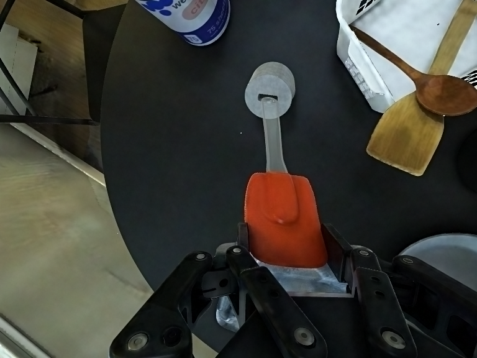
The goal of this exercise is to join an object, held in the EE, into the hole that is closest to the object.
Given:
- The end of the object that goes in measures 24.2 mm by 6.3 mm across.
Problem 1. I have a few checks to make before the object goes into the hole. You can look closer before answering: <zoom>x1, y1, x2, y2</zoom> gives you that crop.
<zoom>200, 40, 300, 140</zoom>
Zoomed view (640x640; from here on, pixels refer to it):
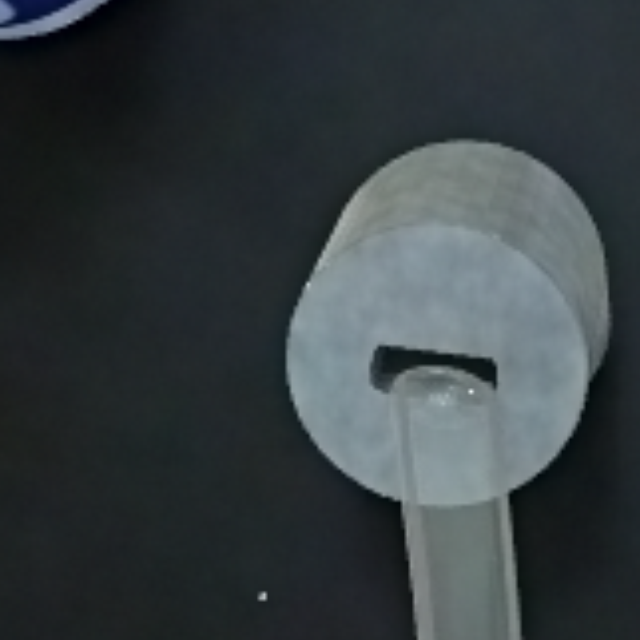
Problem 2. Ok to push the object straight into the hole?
No. Tilt the object's back end 11° to the left and 8° away from the viewer, pivoting on its leading end. Roll it 3° anticlockwise, as seen from its back end. Move the object 2.4 mm away from the viewer. Then guide it straight in.
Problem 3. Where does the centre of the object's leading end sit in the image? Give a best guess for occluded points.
[438, 374]
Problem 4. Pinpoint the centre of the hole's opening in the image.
[433, 375]
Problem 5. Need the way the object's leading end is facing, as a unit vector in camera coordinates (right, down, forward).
[0.04, -0.69, 0.73]
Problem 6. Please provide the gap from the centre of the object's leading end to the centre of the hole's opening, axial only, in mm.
3.1
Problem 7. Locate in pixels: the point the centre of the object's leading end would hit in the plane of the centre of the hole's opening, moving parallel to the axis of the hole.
[440, 367]
